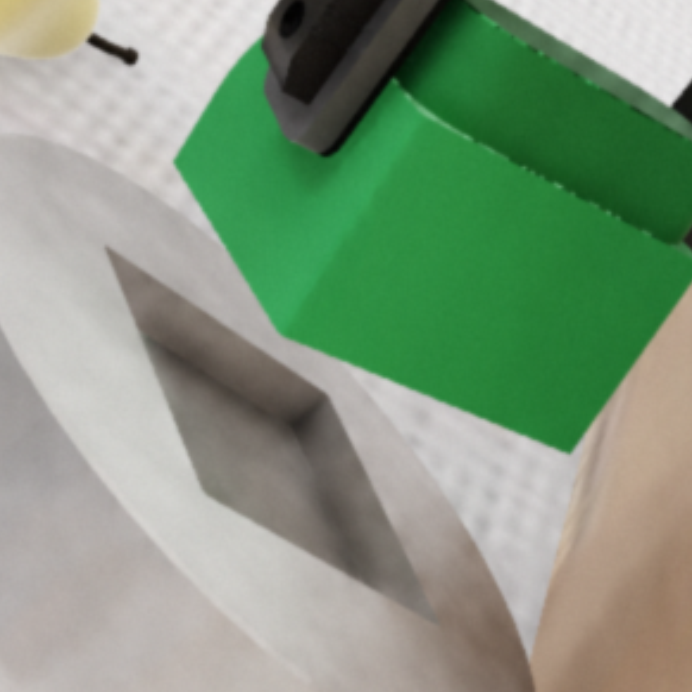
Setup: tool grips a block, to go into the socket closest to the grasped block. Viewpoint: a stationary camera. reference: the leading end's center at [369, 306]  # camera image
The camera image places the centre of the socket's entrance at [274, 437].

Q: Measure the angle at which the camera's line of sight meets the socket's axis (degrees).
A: 72 deg

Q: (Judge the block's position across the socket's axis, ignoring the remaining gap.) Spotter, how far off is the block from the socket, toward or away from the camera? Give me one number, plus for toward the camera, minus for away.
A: -2.3 mm

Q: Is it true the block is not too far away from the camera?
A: No

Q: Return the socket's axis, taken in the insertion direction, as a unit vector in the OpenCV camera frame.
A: [-0.75, 0.63, 0.20]

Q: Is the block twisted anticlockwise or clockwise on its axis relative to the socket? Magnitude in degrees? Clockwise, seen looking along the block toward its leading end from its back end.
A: Clockwise, 6 deg

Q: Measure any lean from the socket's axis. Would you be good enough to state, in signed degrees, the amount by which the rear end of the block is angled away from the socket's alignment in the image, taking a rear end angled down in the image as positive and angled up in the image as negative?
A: -15°

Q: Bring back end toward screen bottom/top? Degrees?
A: Toward screen bottom, 15°

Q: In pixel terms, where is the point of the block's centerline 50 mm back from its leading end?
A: [529, 63]

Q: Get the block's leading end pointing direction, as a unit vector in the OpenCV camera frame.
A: [-0.55, 0.79, 0.26]

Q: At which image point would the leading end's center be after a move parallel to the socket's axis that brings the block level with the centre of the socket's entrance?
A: [253, 408]

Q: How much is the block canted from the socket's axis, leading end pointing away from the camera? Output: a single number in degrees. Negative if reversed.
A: 3

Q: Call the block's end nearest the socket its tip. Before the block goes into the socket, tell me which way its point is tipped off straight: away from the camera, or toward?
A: Away

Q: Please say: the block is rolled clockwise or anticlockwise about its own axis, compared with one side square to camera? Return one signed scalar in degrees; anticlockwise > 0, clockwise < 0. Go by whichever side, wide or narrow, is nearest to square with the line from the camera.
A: 33
